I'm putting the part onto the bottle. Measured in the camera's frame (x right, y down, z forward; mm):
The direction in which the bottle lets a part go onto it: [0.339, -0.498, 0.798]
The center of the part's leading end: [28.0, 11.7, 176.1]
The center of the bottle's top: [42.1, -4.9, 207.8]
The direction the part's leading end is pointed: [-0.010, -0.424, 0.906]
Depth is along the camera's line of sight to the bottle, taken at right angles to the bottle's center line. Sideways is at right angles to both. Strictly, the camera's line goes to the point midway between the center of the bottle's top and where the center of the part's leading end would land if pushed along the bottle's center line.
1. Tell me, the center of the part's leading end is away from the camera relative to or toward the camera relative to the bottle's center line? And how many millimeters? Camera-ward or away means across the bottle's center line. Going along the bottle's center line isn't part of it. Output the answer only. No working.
2.4 mm toward
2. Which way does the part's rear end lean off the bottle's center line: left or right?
right
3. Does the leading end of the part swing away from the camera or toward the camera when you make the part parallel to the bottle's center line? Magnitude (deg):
11 deg toward
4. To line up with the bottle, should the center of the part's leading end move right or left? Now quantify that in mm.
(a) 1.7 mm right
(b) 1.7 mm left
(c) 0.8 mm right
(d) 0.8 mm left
a
